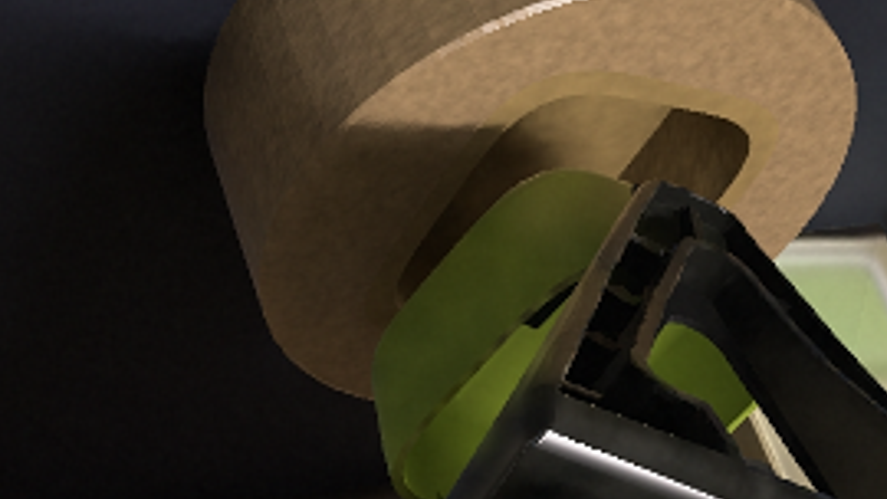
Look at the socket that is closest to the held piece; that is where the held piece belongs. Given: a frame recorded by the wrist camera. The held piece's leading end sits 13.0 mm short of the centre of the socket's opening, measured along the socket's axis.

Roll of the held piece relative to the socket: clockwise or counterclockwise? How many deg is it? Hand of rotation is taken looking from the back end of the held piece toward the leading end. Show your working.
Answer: Across its leading end, its midline runs from (457, 391) to (646, 189)
Matched to the socket, that would run from (479, 396) to (624, 181)
So it's rolled about 10° clockwise
Answer: clockwise, 10°
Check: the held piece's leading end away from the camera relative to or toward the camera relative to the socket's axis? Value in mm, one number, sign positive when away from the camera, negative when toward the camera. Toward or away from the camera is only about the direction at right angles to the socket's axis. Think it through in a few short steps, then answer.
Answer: Leading end at (548, 294), socket at (574, 223)
Gap along the axis ≈ 13.0 mm
Pushed straight in, it lands at (514, 221)
Its miss has a component of 27.4 px toward the camera
Scale that way ≈ 4.05 px/mm
Offset = 27.4 / 4.05 = 6.8 mm
Answer: -6.8
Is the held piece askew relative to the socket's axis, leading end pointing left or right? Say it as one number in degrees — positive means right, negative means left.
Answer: +1
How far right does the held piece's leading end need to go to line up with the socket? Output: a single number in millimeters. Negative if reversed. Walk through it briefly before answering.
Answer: Leading end at (548, 294), socket at (574, 223)
Gap along the axis ≈ 13.0 mm
Pushed straight in, it lands at (514, 221)
Its miss has a component of 53.3 px left
Scale that way ≈ 7.17 px/mm
Offset = 53.3 / 7.17 = 7.4 mm
Answer: +7.4
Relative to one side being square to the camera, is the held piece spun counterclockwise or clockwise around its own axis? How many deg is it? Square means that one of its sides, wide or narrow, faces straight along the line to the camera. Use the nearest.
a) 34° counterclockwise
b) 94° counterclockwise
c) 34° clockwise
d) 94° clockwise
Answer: a
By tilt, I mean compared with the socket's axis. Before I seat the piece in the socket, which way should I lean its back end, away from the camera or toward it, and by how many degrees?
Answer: Away from the camera, by 10 degrees.
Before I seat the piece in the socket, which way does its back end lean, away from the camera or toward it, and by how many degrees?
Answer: Toward the camera, by 10 degrees.
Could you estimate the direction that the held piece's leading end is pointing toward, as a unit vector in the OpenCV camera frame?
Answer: [-0.33, -0.67, 0.66]
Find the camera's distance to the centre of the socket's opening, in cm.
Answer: 20.9 cm
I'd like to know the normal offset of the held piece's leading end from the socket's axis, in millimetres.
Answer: 10.1 mm
